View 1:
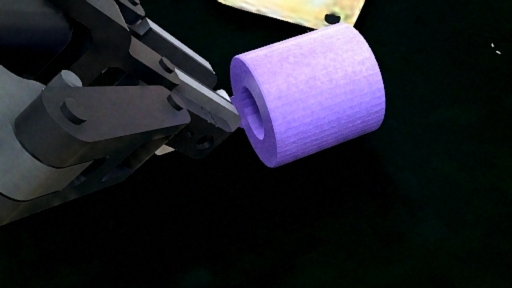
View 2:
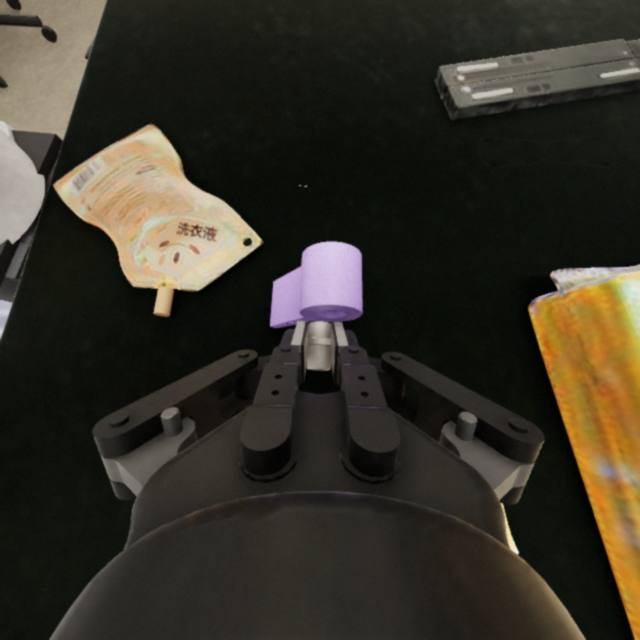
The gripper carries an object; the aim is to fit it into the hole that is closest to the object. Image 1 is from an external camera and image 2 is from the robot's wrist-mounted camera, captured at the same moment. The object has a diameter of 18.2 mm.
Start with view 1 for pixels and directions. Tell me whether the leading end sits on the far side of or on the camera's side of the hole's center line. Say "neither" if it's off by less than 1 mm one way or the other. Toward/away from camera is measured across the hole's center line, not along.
Far side
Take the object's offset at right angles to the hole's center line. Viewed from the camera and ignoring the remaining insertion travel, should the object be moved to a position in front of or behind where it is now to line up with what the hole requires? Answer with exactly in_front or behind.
in_front
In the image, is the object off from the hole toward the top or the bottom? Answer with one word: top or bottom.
top
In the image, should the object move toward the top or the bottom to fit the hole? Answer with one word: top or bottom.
bottom
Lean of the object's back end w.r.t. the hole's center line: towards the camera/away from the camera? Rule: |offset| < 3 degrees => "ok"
ok
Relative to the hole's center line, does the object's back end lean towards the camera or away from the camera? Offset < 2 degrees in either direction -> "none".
none
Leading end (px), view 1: [229, 109]
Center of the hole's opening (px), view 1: [252, 113]
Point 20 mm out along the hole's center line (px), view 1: [199, 131]
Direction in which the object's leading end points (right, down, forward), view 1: [0.91, -0.32, 0.25]
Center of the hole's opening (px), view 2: [330, 314]
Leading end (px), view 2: [320, 323]
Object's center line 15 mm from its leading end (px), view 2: [319, 346]
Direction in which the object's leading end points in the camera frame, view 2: [0.03, -0.96, 0.26]
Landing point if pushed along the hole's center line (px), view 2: [320, 314]
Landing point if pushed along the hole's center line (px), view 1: [245, 103]
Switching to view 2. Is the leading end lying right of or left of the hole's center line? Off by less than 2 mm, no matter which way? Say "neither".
Left
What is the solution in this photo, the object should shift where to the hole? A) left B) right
B
